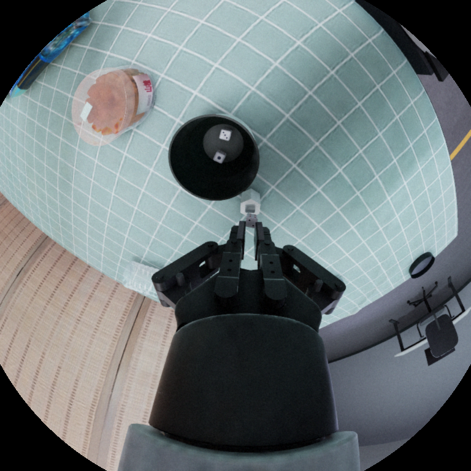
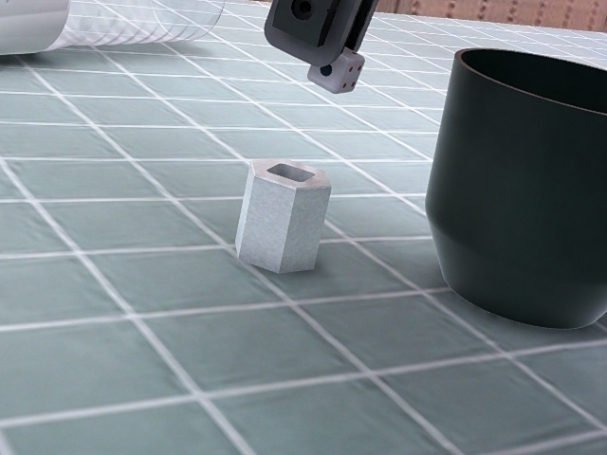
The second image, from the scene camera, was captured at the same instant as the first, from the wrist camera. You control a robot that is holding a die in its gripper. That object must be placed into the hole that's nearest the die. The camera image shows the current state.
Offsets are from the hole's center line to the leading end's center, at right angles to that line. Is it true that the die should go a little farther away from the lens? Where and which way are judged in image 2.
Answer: Yes

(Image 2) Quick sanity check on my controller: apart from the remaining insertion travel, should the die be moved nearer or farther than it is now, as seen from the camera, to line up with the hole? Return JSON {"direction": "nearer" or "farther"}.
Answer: {"direction": "farther"}

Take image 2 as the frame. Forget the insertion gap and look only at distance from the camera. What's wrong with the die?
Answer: Too close to the camera.

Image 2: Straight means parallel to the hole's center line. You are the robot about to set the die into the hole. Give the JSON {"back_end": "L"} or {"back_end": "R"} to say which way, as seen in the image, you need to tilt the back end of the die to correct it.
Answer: {"back_end": "L"}

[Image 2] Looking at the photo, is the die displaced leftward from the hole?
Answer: No

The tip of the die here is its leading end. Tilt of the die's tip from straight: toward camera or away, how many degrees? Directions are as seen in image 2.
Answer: Away, 3°

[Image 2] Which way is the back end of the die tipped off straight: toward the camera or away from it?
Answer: The back end is tipped toward the camera.

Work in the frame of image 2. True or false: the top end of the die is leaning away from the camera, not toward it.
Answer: False
